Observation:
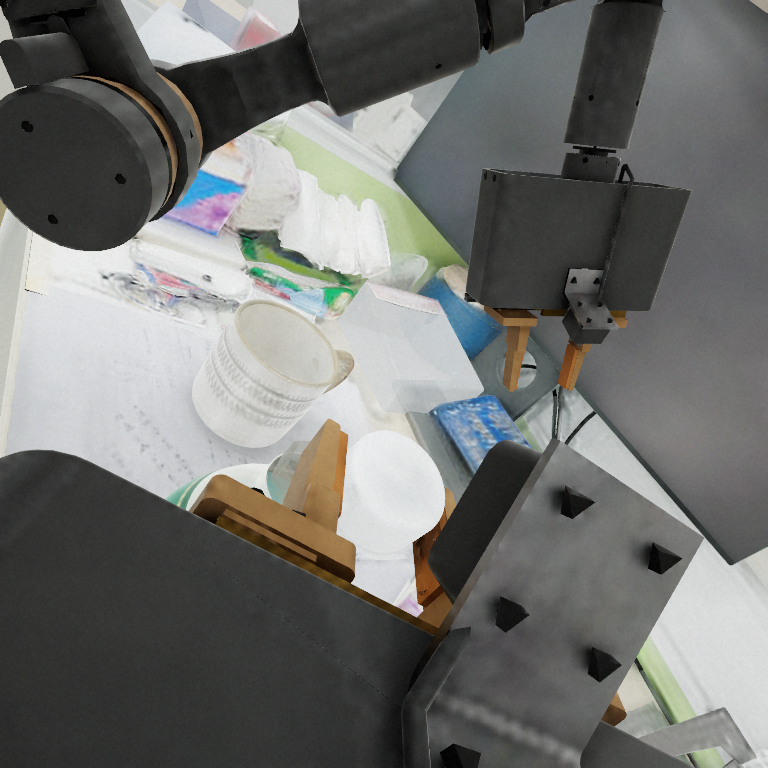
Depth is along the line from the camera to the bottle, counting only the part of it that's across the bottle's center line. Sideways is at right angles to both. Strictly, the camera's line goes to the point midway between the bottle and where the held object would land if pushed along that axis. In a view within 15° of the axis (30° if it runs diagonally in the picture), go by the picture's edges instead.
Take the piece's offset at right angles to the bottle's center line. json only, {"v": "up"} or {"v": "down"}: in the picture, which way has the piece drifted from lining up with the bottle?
{"v": "down"}
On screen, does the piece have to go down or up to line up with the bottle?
Up
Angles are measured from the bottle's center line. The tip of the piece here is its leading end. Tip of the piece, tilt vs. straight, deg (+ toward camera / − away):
-11°
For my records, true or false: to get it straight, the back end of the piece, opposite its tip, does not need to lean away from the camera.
False
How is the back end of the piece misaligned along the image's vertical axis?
Tilted down
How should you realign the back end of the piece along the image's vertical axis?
Tilt it up
